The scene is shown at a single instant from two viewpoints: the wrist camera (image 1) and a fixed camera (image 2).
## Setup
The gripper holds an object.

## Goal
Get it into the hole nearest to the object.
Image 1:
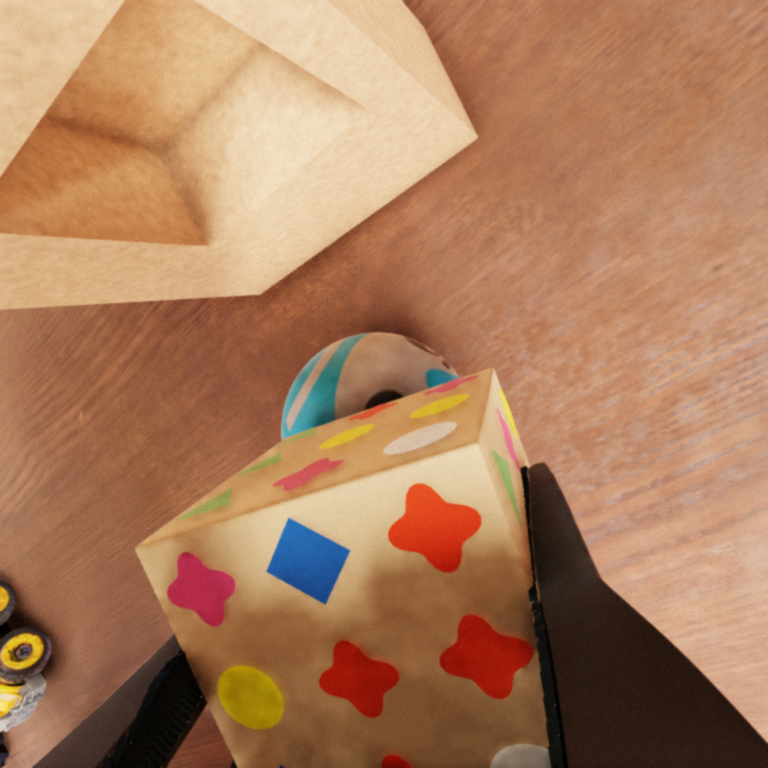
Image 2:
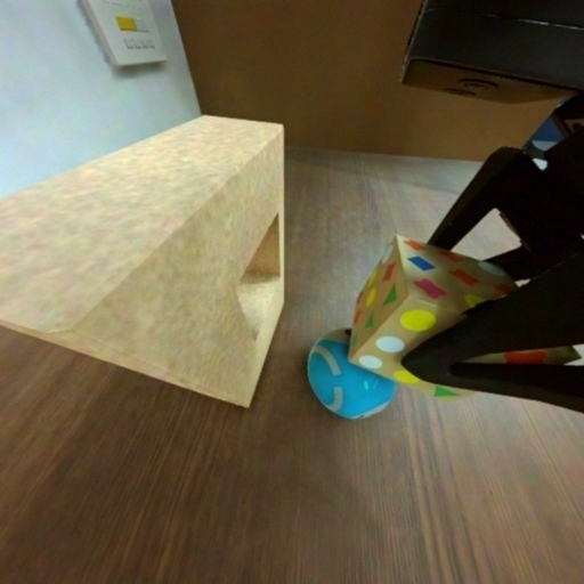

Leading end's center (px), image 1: (346, 436)
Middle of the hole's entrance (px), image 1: (189, 163)
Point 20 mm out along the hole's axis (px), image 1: (234, 255)
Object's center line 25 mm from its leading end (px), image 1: (394, 554)
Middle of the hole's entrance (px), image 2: (266, 280)
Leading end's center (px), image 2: (370, 297)
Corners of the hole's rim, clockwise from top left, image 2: (278, 210), (280, 277), (254, 343), (234, 289)
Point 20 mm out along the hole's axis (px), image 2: (298, 288)
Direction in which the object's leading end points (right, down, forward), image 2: [-0.93, -0.35, 0.14]
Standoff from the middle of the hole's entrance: 61.0 mm
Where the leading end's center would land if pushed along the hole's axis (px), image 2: (268, 274)
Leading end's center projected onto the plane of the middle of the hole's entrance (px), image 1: (206, 147)
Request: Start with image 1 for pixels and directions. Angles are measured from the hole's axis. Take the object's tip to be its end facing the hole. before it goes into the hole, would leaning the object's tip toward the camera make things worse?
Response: yes
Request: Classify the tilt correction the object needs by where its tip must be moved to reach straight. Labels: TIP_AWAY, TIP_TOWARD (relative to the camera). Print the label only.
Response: TIP_AWAY
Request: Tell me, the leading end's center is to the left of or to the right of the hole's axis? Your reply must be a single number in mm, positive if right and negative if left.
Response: 4.1
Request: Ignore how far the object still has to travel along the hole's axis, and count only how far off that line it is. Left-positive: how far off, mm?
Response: -4.1 mm
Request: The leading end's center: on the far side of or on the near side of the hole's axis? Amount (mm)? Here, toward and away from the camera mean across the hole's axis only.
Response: 2.8 mm to the near side
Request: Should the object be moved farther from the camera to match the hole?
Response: Yes
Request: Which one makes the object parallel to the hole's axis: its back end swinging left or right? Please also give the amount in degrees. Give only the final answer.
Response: 4° right
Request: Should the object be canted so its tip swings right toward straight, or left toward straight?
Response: Left
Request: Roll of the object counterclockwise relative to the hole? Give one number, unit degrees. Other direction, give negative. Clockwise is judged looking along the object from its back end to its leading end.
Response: -11
